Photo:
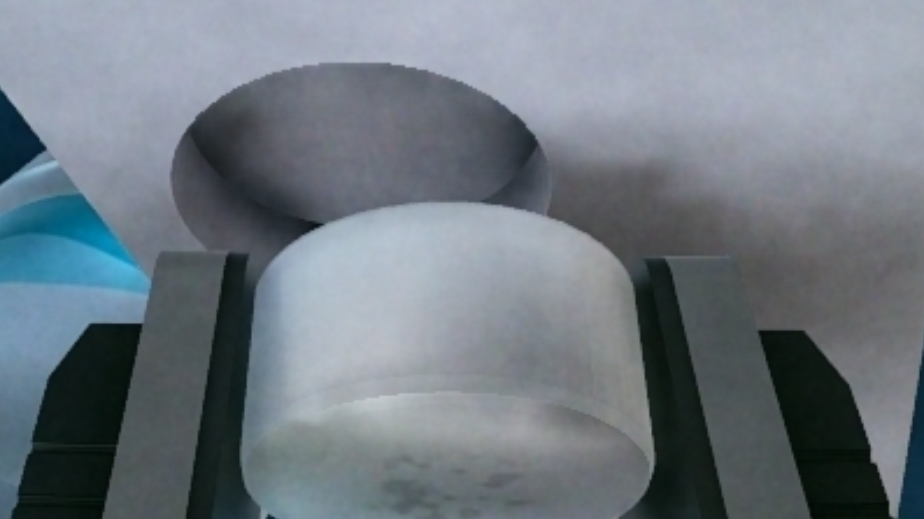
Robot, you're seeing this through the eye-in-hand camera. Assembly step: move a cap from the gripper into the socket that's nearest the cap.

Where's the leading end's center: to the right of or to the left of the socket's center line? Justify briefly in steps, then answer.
Leading end at [443, 312], socket at [361, 197]
Gap along the axis ≈ 11.6 mm
Pushed straight in, it lands at [441, 198]
Its miss has a component of 80.3 px right
Scale that way ≈ 11.71 px/mm
Offset = 80.3 / 11.71 = 6.9 mm
So: Right

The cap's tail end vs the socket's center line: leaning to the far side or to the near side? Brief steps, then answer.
If it were straight, the cap would be seen about 57° from end-on
It's seen about 59° from end-on
Its tail end leans 59 - 57 = 2° to the far side, so its leading end points to the near side
So: Far side

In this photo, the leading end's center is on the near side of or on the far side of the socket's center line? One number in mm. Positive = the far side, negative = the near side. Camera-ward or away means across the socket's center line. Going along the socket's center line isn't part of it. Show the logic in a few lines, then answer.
Leading end at [443, 312], socket at [361, 197]
Gap along the axis ≈ 11.6 mm
Pushed straight in, it lands at [441, 198]
Its miss has a component of 0.5 px to the near side
Scale that way ≈ 7.32 px/mm
Offset = 0.5 / 7.32 = 0.1 mm
So: -0.1
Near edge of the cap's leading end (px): [451, 199]
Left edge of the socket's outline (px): [172, 195]
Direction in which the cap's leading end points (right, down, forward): [0.02, -0.82, 0.57]
